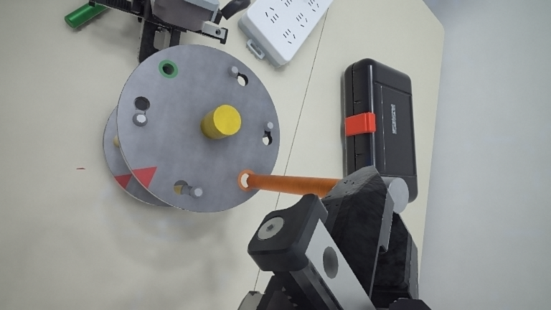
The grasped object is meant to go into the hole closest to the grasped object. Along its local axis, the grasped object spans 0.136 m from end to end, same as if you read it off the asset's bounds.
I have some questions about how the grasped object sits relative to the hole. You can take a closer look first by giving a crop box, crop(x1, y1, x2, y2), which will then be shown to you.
crop(200, 140, 300, 240)
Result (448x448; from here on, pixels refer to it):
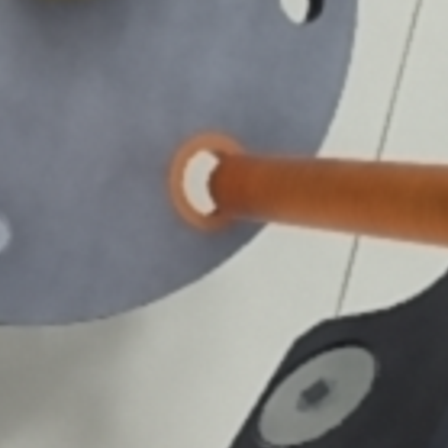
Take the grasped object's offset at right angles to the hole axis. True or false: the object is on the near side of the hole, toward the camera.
False
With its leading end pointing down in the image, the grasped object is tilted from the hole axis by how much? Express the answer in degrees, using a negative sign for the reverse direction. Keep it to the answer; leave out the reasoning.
-4.5
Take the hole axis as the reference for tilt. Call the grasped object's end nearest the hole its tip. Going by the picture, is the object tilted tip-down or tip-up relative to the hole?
tip-up
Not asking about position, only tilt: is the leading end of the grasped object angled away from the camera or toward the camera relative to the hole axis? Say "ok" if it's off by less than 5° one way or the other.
ok
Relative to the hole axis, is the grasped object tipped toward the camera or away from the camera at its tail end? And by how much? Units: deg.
Toward, 1.4°
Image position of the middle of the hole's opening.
(212, 181)
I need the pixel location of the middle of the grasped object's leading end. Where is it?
(227, 184)
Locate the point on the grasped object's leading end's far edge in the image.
(250, 182)
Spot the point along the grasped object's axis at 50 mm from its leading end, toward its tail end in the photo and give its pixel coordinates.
(385, 199)
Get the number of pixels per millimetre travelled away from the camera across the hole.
4.7
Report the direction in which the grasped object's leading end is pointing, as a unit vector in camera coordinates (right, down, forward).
[-0.56, 0.03, 0.83]
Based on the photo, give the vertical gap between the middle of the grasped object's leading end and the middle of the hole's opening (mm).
2.5 mm
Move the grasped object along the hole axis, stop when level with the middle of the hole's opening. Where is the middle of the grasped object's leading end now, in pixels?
(220, 184)
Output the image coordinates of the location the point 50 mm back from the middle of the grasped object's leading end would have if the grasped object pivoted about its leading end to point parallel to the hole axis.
(390, 173)
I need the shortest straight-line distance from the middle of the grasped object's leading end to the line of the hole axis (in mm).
1.8 mm
